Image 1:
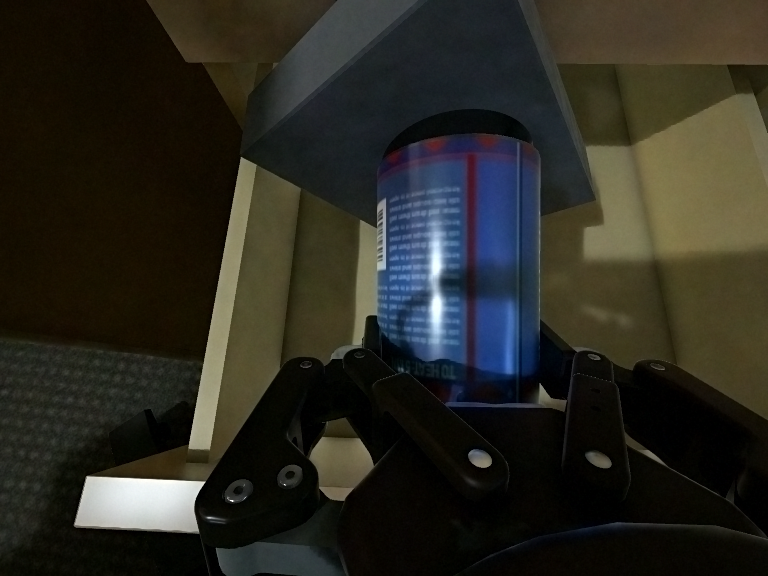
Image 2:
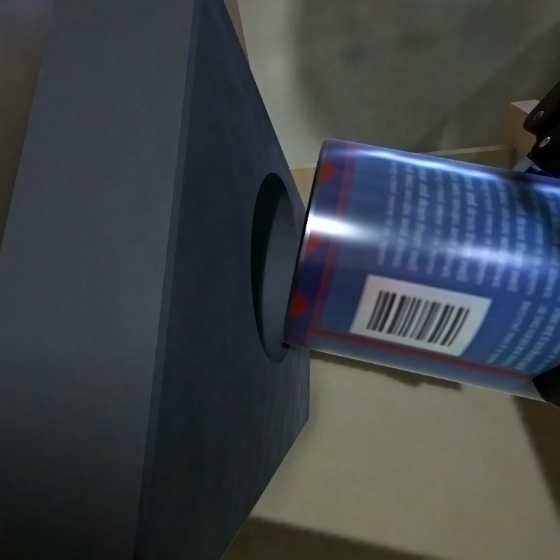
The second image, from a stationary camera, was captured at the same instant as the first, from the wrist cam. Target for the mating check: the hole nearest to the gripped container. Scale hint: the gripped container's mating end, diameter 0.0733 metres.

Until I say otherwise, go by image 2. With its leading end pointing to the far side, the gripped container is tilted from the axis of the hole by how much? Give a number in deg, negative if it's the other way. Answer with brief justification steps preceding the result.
If it were straight, the gripped container would be seen about 80° from end-on
It's seen about 89° from end-on
Its tail end leans 89 - 80 = 9° to the far side, so its leading end points to the near side
Final answer: -9
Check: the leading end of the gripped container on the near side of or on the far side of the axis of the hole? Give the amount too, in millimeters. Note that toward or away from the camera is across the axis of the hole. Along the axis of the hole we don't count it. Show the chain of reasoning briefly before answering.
Image 2: leading end at (301, 244), hole at (281, 269)
Image 1: leading end at (454, 168), hole at (453, 167)
Let g be the gap along the axis, d the offset away from image 2's camera, and s the offset downward in image 2
s ≈ -9.4 mm
In image 2 it looks 7.8 mm out along the axis: 0.97 g + 0.24 d + 0.01 s = 7.8
In image 1 it looks 0.4 mm across the axis (right is positive): 0.66 d - 0.75 s = 0.4
Solving: g = 10.6 mm, d = -10.1 mm
Final answer: Near side, 10.1 mm
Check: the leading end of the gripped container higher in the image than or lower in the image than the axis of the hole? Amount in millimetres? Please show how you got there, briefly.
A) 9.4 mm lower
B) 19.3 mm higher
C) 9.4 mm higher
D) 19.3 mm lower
Leading end at (301, 244), hole at (281, 269)
Gap along the axis ≈ 10.6 mm
Pushed straight in, it lands at (274, 245)
Its miss has a component of 23.7 px toward the top of the picture
Scale that way ≈ 2.52 px/mm
Offset = 23.7 / 2.52 = 9.4 mm
Final answer: C
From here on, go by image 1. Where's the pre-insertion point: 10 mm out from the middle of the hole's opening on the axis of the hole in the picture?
(454, 184)
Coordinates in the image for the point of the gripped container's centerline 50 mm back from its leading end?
(454, 274)
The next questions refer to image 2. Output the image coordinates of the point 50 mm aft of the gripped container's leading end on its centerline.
(437, 271)
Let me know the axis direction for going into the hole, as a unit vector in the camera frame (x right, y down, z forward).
[-0.97, 0.01, 0.24]
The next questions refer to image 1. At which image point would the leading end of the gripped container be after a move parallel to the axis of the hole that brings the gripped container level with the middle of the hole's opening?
(453, 149)
